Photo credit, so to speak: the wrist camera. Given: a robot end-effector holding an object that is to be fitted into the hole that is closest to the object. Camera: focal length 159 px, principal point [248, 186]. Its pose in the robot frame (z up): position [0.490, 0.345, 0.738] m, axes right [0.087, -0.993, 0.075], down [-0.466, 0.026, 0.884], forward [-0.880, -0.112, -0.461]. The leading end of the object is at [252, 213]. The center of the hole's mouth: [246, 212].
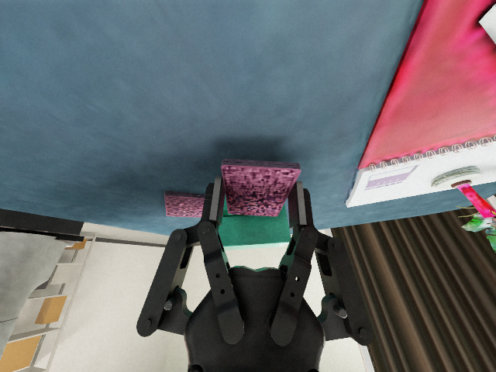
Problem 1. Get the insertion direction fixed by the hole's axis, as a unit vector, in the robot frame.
[-1.00, 0.00, 0.00]

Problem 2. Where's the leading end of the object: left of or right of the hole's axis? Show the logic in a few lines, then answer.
Leading end at [252, 213], hole at [246, 212]
Gap along the axis ≈ 12.6 mm
Pushed straight in, it lands at [251, 216]
Its miss has a component of 5.9 px right
Scale that way ≈ 0.78 px/mm
Offset = 5.9 / 0.78 = 7.6 mm
Answer: Right

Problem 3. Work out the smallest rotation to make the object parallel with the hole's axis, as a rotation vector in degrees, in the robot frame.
[0, -5, -2]

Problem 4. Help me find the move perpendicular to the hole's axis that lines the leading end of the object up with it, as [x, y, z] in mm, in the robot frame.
[0.0, 6.0, -5.3]

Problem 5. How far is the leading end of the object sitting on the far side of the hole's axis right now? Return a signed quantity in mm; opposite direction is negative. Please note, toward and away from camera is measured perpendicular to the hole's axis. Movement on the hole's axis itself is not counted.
-2.8

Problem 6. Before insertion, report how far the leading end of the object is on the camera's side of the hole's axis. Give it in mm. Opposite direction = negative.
2.8

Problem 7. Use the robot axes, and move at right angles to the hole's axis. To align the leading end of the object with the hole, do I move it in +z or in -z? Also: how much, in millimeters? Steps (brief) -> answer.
Move right ≈ -7.5 mm, along [0.00, -0.93, 0.36]
Move away from the camera ≈ 2.8 mm, along [0.00, -0.36, -0.93]
z: -7.5 × 0.36 + 2.8 × -0.93 = -5.3 mm
Answer: 5.3 mm -z

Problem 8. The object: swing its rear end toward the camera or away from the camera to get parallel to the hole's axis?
Toward

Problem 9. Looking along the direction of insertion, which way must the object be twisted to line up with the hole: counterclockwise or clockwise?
counterclockwise

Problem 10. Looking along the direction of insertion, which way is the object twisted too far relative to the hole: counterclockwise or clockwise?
clockwise

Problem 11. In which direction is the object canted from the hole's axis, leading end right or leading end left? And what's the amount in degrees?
4 degrees right

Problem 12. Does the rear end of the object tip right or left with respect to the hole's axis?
Left

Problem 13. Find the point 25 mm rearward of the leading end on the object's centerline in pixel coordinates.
[254, 203]

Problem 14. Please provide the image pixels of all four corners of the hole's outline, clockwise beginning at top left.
[222, 210], [270, 208], [271, 214], [222, 217]

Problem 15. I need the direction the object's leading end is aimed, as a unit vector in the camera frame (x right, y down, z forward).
[-0.04, 0.55, 0.84]
